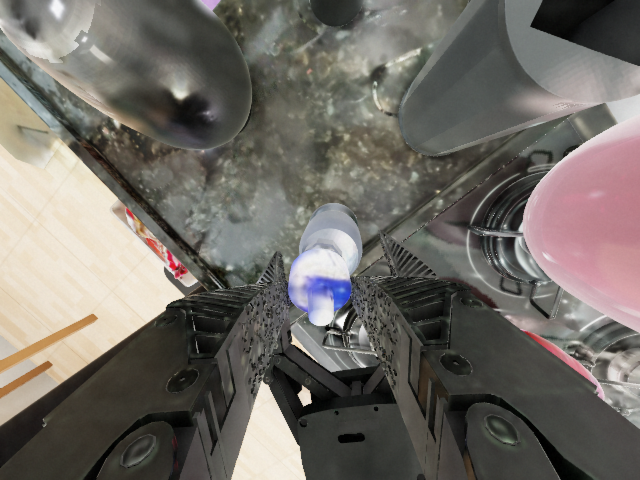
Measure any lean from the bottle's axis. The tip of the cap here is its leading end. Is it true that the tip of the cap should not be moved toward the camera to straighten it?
Yes
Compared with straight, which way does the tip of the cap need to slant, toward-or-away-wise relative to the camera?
Away from the camera
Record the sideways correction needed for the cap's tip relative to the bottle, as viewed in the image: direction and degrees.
Right, 9°
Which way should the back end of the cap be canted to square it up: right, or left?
It should be canted left.
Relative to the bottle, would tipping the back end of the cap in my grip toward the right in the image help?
No
